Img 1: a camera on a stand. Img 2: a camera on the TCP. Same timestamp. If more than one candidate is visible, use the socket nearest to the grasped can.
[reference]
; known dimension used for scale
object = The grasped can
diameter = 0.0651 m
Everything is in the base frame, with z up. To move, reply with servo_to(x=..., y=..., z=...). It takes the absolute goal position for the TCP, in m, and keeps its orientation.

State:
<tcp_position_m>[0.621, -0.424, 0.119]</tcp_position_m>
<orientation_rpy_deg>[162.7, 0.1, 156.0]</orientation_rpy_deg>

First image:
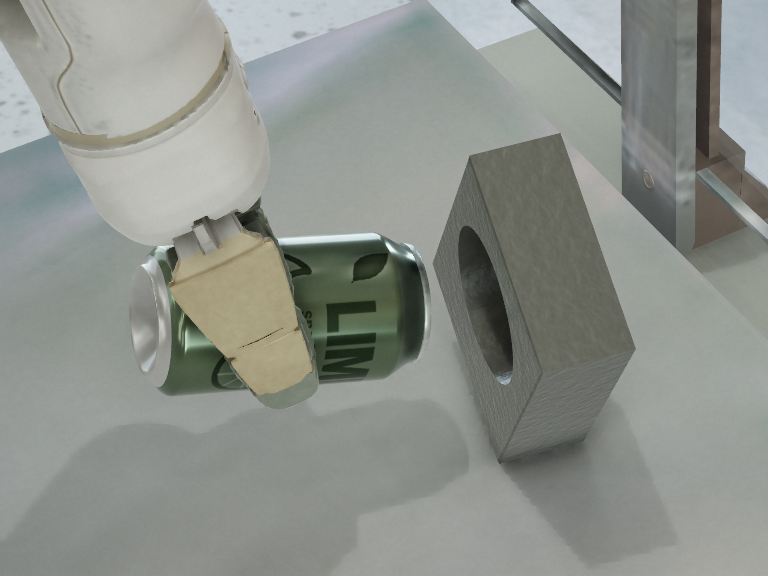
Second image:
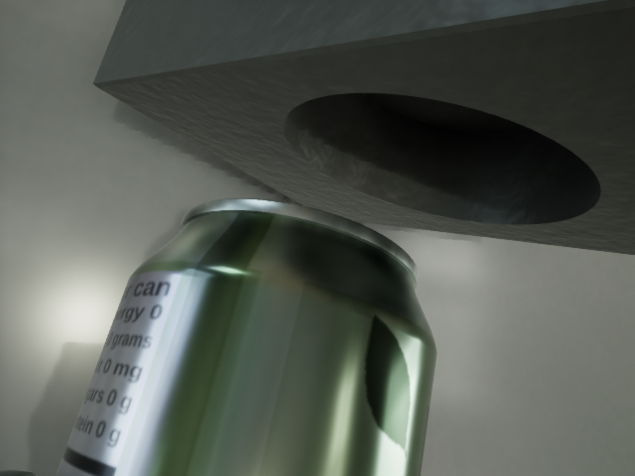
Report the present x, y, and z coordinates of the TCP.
[0.621, -0.424, 0.119]
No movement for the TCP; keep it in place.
servo_to(x=0.621, y=-0.424, z=0.119)
